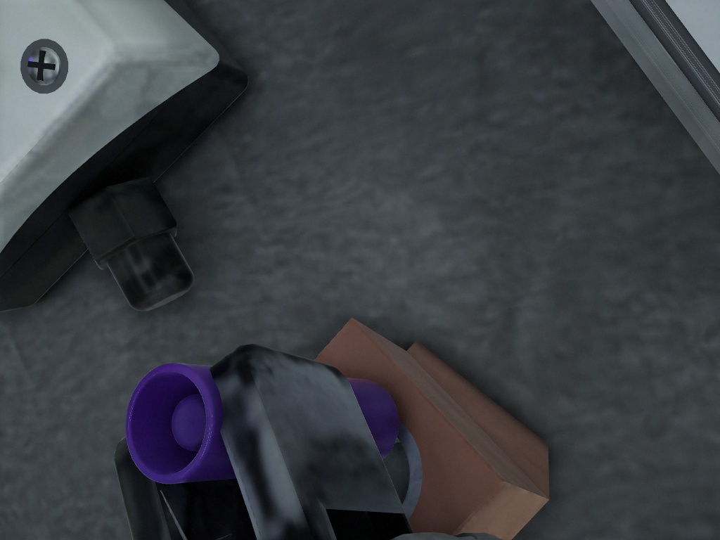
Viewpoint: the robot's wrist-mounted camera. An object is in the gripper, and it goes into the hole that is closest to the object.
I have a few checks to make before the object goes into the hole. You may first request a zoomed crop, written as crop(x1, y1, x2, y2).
crop(120, 130, 530, 540)
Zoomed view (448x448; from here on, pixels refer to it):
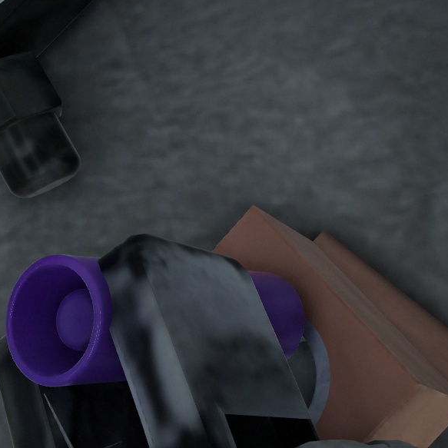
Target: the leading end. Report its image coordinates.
(263,320)
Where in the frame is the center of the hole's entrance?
(262,378)
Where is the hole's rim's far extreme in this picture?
(215,361)
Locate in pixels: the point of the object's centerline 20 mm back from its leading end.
(185,320)
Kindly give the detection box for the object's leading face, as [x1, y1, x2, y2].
[223, 272, 305, 369]
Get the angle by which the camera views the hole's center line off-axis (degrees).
30
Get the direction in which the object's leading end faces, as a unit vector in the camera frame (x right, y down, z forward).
[0.50, 0.16, 0.85]
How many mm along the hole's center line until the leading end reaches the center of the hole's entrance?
2 mm
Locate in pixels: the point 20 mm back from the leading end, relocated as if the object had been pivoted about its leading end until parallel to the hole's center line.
(189,290)
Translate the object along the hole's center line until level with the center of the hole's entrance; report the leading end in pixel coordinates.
(270,323)
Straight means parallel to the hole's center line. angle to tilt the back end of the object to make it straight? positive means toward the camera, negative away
-2°
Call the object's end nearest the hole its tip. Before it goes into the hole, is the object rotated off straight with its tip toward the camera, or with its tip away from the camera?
It's rotated with its tip away from the camera.
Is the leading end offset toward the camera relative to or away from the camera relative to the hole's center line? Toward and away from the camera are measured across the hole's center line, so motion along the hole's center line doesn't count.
away
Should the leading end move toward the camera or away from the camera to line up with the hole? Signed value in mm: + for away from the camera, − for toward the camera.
-2
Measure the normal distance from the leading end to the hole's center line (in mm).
8
